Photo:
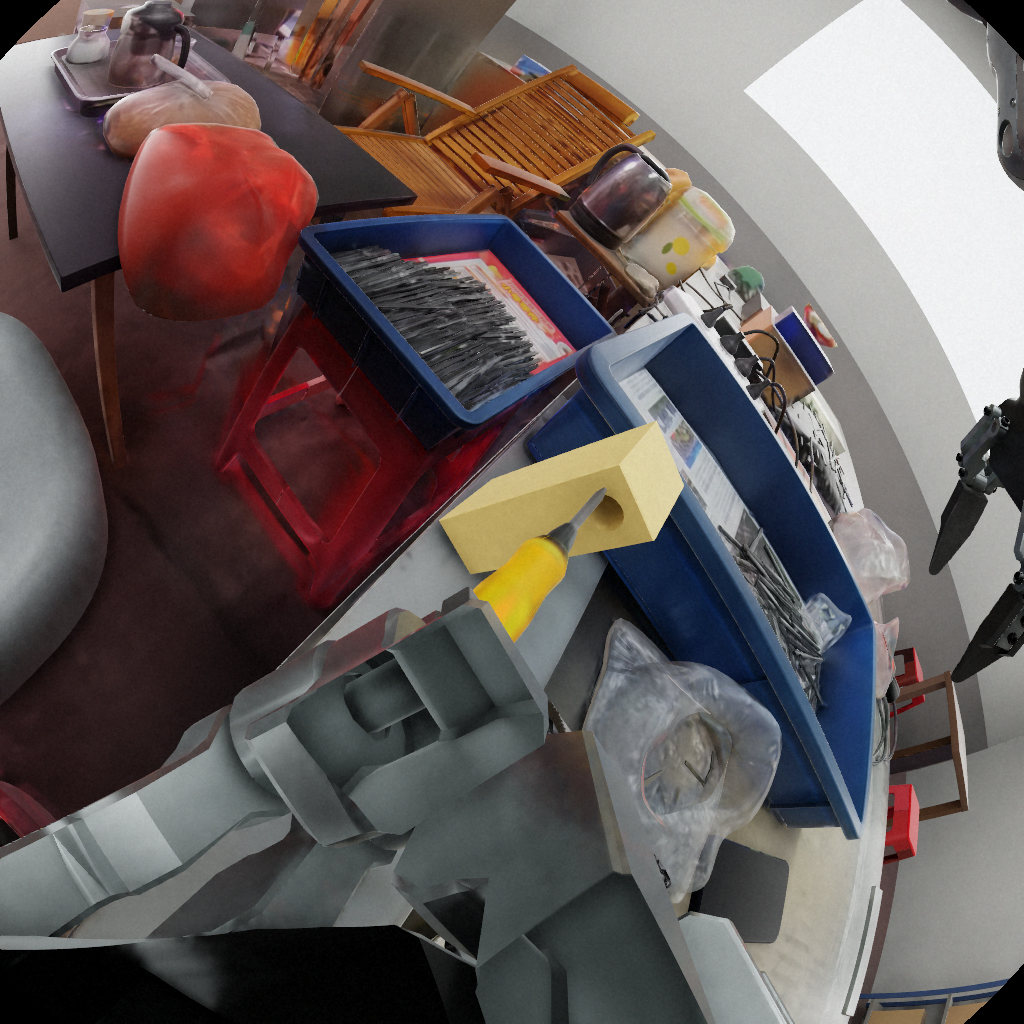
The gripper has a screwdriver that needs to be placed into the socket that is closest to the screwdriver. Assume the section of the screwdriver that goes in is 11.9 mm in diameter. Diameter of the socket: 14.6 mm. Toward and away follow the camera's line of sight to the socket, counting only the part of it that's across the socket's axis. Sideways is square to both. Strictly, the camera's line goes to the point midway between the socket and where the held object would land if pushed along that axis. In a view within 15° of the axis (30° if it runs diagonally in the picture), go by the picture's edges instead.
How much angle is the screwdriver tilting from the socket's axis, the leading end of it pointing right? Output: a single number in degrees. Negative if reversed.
0
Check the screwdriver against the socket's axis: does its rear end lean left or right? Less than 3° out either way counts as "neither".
neither
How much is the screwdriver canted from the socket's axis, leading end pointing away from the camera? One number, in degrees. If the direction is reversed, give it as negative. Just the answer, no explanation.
-1
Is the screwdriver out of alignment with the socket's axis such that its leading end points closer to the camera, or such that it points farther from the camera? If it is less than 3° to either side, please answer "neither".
neither
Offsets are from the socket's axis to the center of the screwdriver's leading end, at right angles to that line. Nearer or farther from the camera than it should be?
nearer
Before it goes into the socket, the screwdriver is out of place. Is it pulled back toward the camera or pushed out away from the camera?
Pulled back
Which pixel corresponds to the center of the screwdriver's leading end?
(604, 489)
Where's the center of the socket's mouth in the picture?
(604, 512)
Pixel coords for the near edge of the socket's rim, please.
(615, 499)
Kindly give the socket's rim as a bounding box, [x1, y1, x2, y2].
[585, 494, 623, 531]
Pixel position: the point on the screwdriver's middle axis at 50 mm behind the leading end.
(527, 577)
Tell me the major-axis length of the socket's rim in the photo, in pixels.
42 px
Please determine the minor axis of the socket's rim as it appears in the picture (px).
33 px
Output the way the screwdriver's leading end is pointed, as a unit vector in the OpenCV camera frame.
[0.53, -0.48, 0.70]
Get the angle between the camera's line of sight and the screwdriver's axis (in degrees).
36°
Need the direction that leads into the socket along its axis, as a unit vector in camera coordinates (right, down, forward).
[0.52, -0.48, 0.71]
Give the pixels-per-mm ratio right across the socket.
2.9
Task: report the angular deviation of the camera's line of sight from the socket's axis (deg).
37°
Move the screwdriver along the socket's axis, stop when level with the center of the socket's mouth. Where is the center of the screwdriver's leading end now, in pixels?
(608, 484)
